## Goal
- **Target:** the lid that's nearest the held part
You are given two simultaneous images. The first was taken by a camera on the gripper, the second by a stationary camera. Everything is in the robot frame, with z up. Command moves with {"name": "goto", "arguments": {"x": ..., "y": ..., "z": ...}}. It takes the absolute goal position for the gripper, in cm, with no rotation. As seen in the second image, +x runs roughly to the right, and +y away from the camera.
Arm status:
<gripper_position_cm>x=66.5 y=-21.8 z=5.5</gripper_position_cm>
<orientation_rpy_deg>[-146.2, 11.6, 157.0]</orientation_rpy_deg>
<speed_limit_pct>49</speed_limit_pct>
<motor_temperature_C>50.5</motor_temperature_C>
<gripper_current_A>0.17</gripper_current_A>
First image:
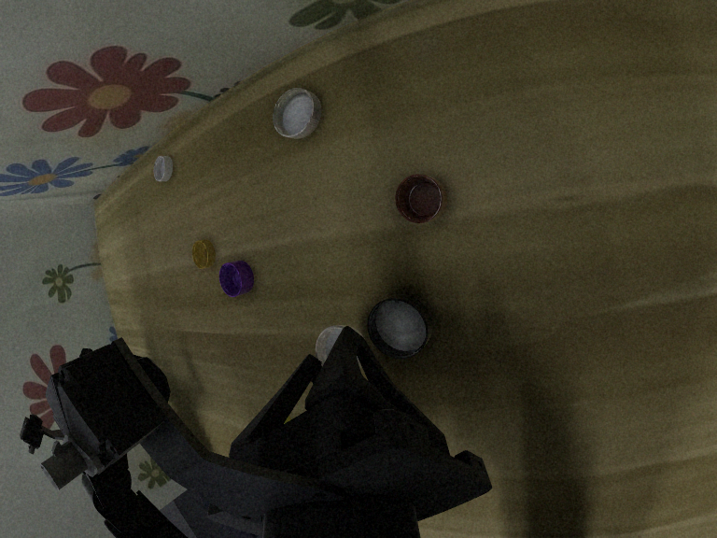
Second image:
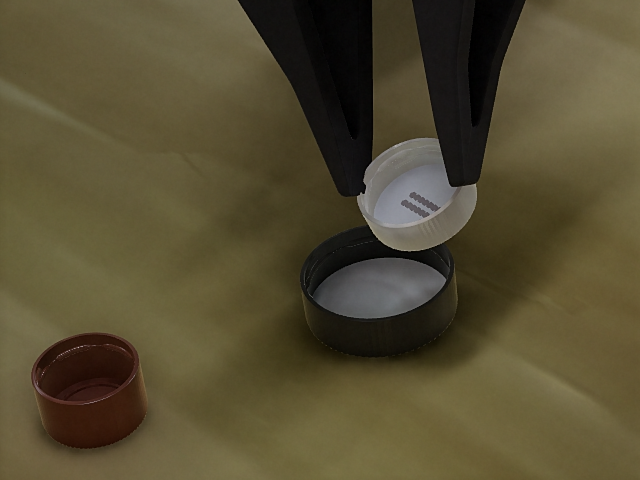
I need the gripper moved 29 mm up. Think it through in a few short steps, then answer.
Now at x=66.5 y=-21.8 z=5.5
Move by x=0.0 y=0.0 z=2.9
x: 66.5 + 0.0 = 66.5
y: -21.8 + 0.0 = -21.8
z: 5.5 + 2.9 = 8.4
=> {"name": "goto", "arguments": {"x": 66.5, "y": -21.8, "z": 8.4}}
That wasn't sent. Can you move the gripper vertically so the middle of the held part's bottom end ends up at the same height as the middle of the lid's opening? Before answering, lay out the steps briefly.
Now at x=66.5 y=-21.8 z=5.5
Move by x=0.0 y=0.0 z=-3.2
x: 66.5 + 0.0 = 66.5
y: -21.8 + 0.0 = -21.8
z: 5.5 - 3.2 = 2.3
=> {"name": "goto", "arguments": {"x": 66.5, "y": -21.8, "z": 2.3}}
